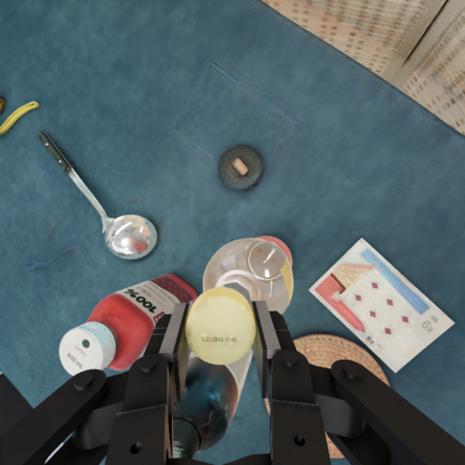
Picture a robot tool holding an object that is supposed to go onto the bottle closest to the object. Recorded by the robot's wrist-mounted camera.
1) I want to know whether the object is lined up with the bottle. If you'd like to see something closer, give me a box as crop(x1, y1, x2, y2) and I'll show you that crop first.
crop(160, 270, 280, 390)
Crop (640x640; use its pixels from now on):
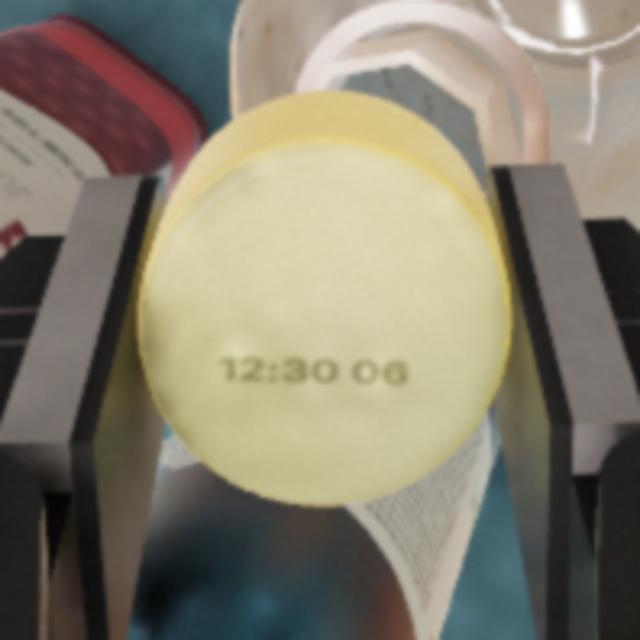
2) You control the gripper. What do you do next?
Swing the object's tail end 14° to the left, pivoting on its leading end. Shift the object 2 mm toward the top of the picture. Then push it straight on.
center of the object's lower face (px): (328,253)
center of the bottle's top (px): (389,164)
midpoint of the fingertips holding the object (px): (327,299)
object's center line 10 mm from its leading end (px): (326,294)
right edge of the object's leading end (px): (493,250)
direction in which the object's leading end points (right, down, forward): [-0.03, -0.03, 1.00]
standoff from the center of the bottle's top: 24 mm
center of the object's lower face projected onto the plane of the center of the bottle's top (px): (385,181)
